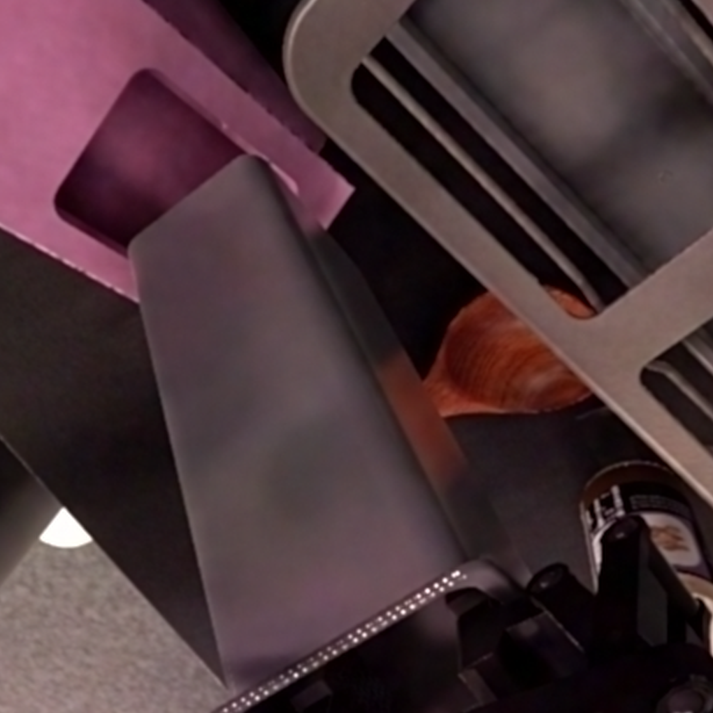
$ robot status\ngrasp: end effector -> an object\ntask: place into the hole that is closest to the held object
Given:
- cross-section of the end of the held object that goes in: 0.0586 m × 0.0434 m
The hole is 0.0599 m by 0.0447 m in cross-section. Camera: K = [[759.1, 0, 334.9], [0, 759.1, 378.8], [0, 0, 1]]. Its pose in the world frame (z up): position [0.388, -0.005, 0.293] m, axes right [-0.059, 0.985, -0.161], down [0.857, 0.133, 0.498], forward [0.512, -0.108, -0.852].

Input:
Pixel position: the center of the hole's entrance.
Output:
(186, 199)
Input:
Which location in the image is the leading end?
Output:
(251, 263)
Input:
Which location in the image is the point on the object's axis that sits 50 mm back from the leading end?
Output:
(305, 395)
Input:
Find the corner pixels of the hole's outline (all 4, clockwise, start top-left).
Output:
(143, 56), (305, 191), (220, 314), (43, 209)
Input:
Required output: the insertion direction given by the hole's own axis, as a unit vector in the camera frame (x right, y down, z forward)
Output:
[-0.52, -0.45, 0.73]
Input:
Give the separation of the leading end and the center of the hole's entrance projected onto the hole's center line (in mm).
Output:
16.5 mm
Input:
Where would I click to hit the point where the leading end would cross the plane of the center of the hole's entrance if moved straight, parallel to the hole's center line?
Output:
(226, 244)
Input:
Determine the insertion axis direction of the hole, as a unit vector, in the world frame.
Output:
[0.02, -0.65, -0.76]
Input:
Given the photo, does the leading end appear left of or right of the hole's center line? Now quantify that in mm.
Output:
right, 10.8 mm
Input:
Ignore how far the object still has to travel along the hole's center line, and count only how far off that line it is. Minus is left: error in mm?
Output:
10.8 mm
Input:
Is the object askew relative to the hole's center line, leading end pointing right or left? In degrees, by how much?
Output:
right, 11°
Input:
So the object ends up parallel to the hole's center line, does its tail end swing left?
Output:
no
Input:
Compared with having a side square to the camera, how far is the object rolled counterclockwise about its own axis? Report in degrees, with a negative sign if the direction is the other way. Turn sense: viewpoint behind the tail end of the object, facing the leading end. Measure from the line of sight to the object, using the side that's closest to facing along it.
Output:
19
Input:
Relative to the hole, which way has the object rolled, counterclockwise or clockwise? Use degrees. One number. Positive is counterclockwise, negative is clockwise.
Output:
-9
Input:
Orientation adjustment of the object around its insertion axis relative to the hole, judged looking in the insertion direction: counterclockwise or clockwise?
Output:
counterclockwise
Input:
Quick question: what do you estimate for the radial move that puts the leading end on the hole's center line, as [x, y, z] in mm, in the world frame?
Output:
[-14.4, -9.1, 7.3]
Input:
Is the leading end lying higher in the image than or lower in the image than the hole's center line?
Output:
lower
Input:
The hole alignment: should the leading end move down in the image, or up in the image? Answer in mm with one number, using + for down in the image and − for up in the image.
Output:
-15.1
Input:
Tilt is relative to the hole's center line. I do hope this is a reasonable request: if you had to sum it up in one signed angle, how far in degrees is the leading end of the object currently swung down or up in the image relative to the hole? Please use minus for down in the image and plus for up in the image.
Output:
+16°
